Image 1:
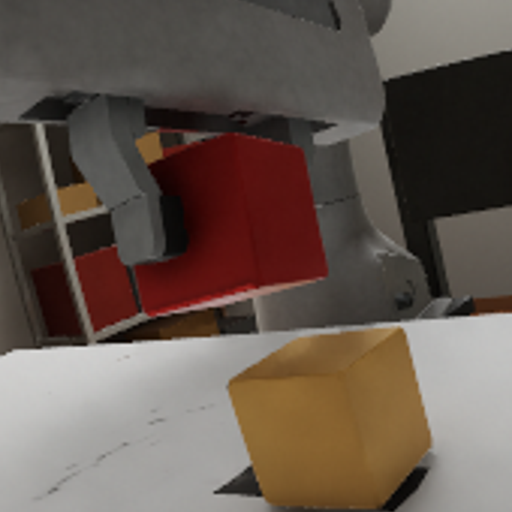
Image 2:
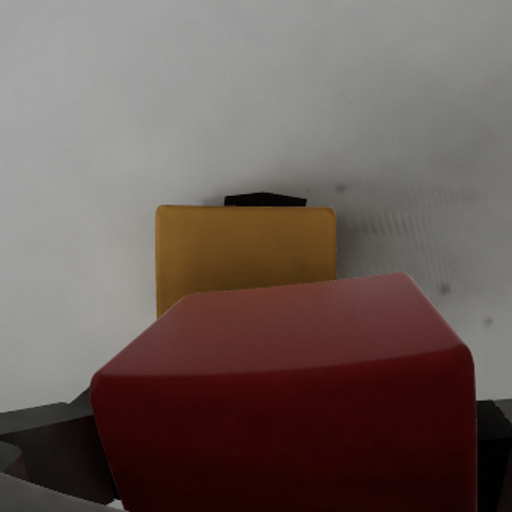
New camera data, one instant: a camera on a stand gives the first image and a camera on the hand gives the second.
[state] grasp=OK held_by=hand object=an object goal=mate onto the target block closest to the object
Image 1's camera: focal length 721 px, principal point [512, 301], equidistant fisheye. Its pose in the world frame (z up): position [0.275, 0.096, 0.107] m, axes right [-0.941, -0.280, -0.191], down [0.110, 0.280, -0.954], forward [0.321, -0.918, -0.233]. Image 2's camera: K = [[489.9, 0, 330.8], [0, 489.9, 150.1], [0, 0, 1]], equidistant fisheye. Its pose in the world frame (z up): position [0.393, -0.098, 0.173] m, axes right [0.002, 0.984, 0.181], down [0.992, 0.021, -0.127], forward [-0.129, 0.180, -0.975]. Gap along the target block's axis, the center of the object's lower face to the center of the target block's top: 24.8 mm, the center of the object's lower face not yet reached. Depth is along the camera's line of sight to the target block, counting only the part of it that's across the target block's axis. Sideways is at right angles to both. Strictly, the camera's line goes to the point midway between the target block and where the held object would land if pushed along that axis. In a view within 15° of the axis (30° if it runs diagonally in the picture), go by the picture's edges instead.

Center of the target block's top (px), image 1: [316, 352]
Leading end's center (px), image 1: [239, 297]
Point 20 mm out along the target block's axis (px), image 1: [301, 295]
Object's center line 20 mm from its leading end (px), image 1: [227, 237]
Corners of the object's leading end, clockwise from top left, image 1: [142, 319], [261, 287], [331, 277], [222, 305]
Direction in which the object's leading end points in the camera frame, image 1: [0.22, 0.97, 0.04]
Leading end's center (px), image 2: [309, 388]
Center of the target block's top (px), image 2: [246, 298]
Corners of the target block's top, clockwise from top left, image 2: [154, 203], [337, 206], [337, 381], [159, 383]
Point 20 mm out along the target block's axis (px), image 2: [247, 314]
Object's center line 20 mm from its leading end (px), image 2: [305, 434]
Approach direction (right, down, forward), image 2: [-0.18, 0.13, 0.98]
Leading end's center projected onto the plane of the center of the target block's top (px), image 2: [295, 355]
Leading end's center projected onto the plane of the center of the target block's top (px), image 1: [259, 368]
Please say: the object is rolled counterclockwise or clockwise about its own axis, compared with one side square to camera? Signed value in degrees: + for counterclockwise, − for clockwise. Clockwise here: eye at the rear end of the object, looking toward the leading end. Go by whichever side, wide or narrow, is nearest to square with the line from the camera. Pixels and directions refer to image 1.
-33
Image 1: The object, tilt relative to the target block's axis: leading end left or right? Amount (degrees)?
2° left
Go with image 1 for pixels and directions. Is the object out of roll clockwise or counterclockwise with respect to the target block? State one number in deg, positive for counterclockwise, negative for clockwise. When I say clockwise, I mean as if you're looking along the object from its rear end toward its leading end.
+7
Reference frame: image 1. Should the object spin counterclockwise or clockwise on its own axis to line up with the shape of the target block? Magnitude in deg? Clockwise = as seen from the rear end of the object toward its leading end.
7° clockwise
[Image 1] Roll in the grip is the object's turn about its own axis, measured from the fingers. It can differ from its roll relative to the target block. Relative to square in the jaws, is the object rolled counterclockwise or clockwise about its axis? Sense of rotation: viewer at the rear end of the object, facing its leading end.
Counterclockwise
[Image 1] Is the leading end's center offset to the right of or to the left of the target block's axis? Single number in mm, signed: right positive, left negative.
-20
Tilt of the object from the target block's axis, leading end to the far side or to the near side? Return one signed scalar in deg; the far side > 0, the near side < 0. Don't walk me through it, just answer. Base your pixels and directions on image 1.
-11
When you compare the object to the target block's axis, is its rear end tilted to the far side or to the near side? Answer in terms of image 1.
Far side
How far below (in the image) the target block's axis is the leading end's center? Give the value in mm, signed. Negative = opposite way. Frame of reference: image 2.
+16
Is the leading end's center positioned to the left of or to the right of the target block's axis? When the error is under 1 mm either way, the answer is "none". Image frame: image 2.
Right
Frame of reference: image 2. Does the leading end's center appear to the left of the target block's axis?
No
